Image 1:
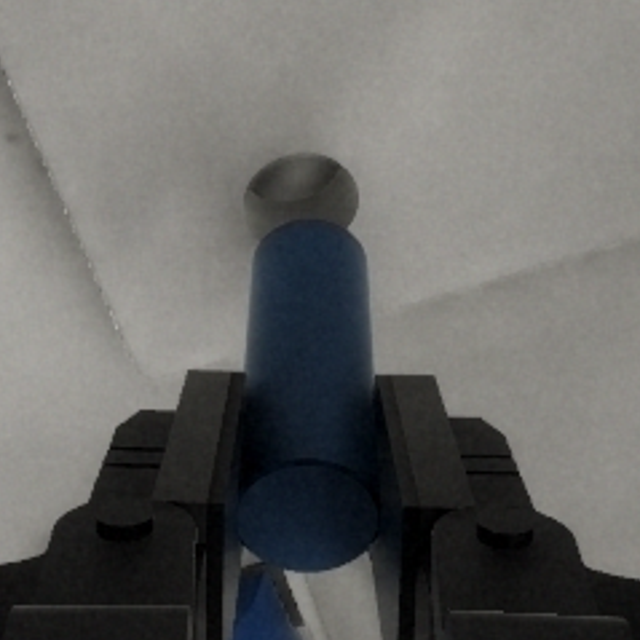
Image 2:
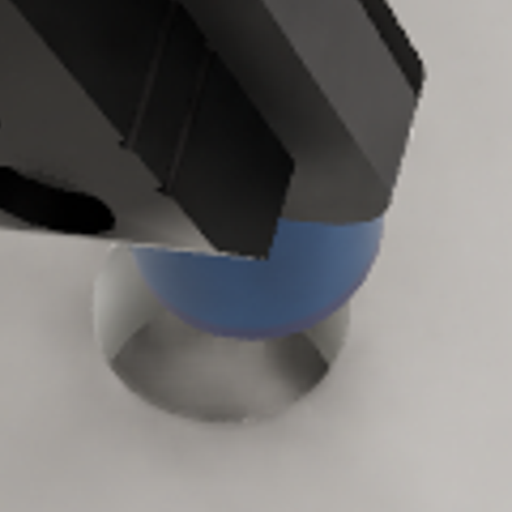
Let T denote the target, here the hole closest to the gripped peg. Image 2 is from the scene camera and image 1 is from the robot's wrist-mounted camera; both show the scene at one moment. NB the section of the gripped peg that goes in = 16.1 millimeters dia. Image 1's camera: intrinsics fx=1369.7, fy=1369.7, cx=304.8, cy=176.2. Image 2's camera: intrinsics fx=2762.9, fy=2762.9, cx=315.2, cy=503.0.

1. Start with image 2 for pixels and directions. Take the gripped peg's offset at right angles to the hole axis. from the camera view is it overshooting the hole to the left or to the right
to the right
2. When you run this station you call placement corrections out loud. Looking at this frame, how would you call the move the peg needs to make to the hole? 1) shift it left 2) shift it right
1
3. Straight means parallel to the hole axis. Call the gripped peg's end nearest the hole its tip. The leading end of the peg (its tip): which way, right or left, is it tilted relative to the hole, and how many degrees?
Right, 6°
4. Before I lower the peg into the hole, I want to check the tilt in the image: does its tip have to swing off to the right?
No
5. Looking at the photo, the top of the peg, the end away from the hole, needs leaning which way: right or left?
right
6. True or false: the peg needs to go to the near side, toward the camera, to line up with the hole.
False
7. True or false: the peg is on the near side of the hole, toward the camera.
True
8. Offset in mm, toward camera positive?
0.9 mm
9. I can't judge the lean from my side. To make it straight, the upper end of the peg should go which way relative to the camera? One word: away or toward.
away
